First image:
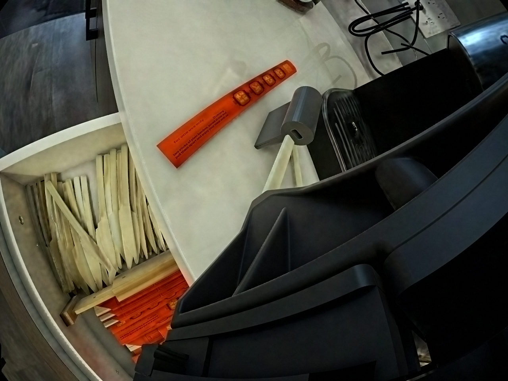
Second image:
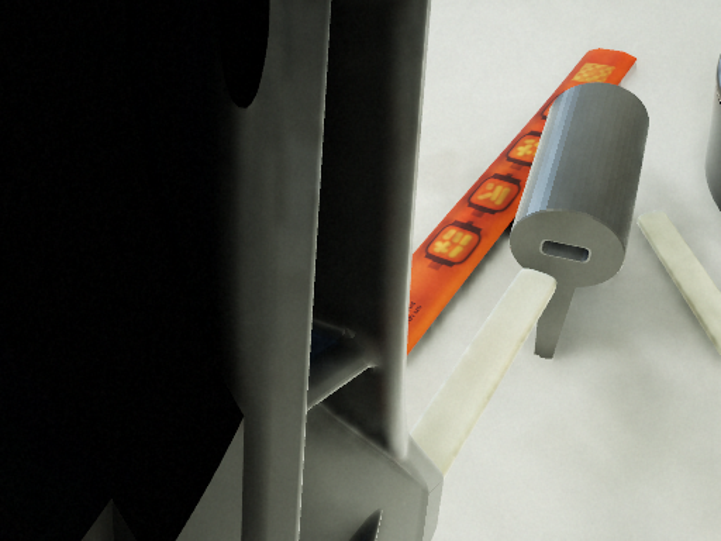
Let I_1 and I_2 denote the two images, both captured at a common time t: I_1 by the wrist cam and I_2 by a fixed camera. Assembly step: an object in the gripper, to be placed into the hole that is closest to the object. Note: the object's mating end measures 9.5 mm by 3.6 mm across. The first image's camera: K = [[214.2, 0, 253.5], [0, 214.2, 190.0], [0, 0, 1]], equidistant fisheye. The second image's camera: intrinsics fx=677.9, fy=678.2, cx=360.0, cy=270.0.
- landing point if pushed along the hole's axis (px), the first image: [292, 131]
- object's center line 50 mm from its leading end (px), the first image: [274, 182]
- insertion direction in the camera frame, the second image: [0.35, -0.75, 0.56]
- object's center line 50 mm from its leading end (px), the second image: [447, 422]
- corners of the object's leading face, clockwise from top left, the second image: [523, 263], [559, 276], [557, 287], [522, 275]

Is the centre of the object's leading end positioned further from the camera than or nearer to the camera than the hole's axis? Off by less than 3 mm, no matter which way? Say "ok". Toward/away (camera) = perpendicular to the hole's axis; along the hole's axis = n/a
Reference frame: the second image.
ok

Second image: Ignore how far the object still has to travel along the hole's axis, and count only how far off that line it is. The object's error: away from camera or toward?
Away from the camera.

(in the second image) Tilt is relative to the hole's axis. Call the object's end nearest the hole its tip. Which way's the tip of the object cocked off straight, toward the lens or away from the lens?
Away

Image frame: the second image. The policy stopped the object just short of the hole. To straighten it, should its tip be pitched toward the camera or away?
Its tip should be pitched toward the camera.
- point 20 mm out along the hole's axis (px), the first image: [291, 153]
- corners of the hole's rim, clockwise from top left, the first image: [290, 130], [295, 128], [303, 137], [298, 139]
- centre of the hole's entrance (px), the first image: [296, 134]

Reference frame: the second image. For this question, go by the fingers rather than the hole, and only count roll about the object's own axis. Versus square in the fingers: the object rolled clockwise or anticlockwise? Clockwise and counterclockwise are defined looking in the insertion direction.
clockwise

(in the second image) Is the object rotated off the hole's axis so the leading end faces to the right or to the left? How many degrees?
right, 11 degrees
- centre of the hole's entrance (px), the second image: [565, 251]
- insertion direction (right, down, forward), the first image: [0.33, -0.85, 0.40]
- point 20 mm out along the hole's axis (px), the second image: [548, 315]
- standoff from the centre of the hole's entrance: 8.0 mm
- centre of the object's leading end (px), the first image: [290, 138]
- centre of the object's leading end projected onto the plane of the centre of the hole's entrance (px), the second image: [547, 251]
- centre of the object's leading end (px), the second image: [540, 275]

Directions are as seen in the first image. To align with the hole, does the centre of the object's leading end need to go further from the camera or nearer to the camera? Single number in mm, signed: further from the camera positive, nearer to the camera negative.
1.8

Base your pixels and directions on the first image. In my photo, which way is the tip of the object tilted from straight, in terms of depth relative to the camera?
Away from the camera

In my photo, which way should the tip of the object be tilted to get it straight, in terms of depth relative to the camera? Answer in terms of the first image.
Toward the camera
